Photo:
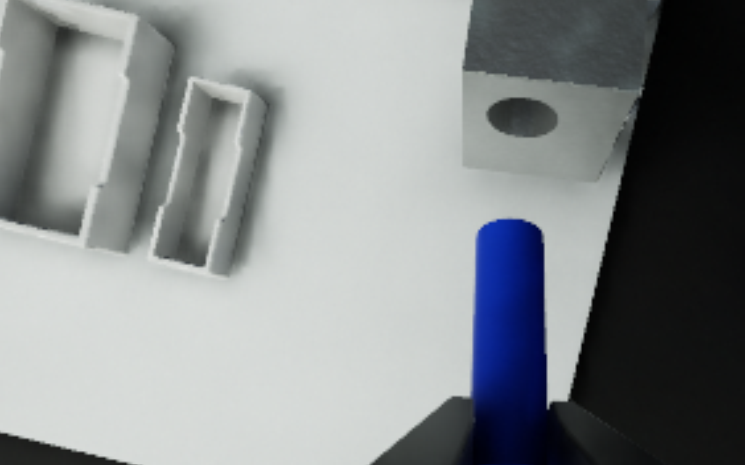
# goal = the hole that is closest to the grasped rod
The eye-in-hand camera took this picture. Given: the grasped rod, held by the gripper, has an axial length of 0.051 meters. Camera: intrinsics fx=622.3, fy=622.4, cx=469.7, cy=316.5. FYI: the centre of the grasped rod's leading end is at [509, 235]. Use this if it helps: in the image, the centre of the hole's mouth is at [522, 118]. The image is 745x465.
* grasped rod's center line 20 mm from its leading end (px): [509, 321]
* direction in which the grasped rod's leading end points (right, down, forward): [0.03, -0.89, 0.45]
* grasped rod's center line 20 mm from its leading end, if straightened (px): [498, 328]
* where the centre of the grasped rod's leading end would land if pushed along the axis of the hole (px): [526, 95]
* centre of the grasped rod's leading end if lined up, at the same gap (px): [506, 251]

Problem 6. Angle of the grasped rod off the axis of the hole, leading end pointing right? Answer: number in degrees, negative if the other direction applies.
-5

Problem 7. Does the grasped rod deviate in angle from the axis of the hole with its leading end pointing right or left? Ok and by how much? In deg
5° left

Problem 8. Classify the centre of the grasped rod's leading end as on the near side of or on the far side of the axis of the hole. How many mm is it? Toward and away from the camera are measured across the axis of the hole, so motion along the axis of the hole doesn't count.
9.8 mm to the near side

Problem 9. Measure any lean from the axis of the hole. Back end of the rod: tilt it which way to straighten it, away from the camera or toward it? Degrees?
Away from the camera, 13°

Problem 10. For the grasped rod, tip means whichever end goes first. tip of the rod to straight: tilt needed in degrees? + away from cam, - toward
-13°
